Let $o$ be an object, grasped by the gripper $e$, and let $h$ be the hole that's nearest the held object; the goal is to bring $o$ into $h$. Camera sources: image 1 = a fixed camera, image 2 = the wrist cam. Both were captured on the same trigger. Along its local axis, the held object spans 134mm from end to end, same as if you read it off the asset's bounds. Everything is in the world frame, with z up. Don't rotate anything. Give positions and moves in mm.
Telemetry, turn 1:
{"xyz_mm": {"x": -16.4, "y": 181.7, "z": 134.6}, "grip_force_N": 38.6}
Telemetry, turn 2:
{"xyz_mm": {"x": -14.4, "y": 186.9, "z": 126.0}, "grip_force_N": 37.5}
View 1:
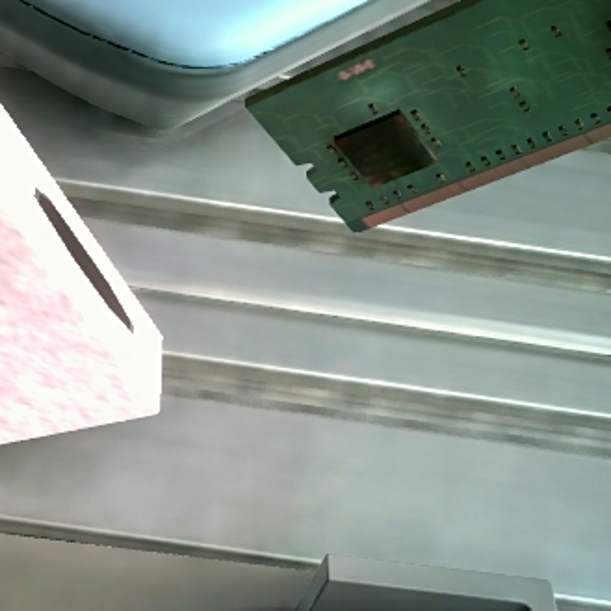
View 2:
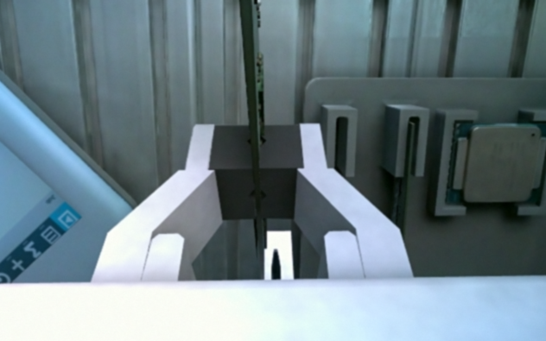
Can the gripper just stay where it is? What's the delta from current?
{"x": 0.0, "y": 0.0, "z": 0.0}
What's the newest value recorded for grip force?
37.5 N
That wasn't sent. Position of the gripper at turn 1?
{"x": -16.4, "y": 181.7, "z": 134.6}
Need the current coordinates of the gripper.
{"x": -14.4, "y": 186.9, "z": 126.0}
